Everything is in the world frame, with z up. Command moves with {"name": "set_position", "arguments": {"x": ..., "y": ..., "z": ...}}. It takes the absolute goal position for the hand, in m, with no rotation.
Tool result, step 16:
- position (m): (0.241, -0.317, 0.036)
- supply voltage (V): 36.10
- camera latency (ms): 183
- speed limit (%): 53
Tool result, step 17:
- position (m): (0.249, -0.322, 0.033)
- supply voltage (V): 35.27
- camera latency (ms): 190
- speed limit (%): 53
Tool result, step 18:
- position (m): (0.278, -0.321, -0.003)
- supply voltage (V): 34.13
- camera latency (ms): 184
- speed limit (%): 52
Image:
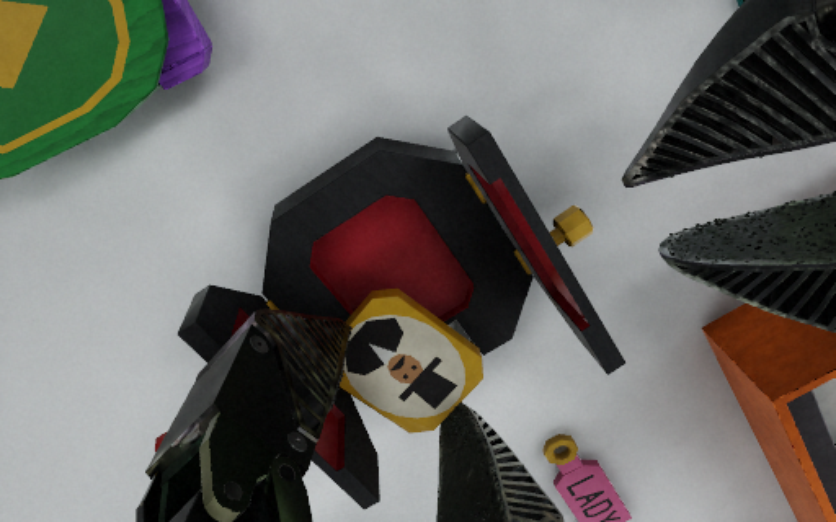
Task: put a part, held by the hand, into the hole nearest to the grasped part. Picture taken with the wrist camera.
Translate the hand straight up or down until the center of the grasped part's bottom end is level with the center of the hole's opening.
{"name": "set_position", "arguments": {"x": 0.278, "y": -0.321, "z": -0.007}}

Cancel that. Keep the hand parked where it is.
{"name": "set_position", "arguments": {"x": 0.278, "y": -0.321, "z": -0.003}}

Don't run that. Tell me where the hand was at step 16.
(0.241, -0.317, 0.036)
